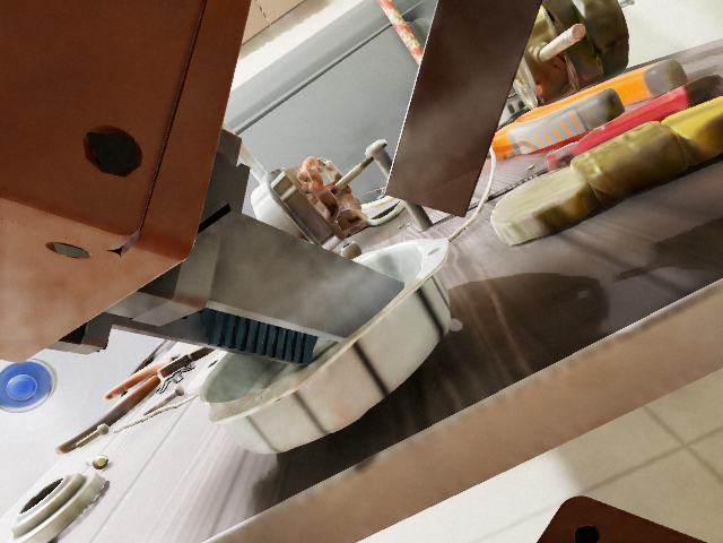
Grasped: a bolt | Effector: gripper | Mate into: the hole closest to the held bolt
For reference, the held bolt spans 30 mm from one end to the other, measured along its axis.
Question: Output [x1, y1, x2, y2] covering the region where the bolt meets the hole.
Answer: [350, 130, 510, 290]
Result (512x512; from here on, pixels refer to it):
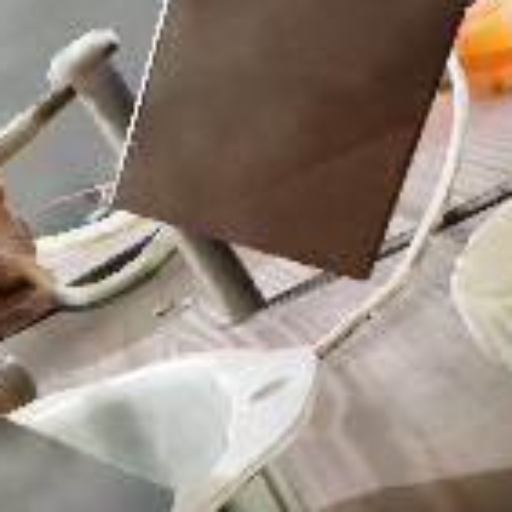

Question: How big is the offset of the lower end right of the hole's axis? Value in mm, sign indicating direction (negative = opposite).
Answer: 1.9

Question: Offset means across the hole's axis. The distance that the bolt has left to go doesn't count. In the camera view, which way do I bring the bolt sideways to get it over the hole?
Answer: To the left

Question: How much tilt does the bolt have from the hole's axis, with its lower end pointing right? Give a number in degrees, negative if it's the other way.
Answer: 3.0

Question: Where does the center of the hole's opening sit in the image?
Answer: (270, 389)

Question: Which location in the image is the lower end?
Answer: (249, 314)

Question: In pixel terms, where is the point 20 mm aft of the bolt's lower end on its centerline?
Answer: (134, 138)

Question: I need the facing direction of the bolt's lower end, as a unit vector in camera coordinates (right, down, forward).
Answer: [0.56, 0.80, 0.19]

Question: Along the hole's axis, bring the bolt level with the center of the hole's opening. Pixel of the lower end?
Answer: (284, 374)
